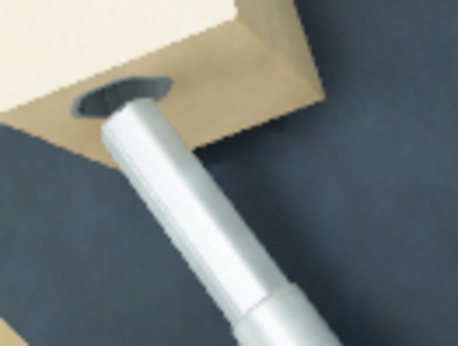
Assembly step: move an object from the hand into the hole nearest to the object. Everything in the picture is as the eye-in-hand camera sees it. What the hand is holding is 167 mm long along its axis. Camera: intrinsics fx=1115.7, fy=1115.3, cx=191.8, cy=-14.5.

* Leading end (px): [124, 115]
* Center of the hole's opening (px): [121, 97]
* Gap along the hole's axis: 4.4 mm
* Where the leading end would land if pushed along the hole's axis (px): [117, 91]
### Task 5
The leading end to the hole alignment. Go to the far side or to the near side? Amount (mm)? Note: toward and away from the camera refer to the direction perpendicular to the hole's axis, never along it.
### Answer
Far side, 3.7 mm
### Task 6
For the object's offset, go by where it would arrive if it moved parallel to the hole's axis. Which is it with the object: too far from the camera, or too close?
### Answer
Too close to the camera, 3.7 mm.
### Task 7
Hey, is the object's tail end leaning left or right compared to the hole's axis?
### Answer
Right
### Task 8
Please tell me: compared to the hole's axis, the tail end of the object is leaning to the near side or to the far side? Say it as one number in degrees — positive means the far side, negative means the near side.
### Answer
-3
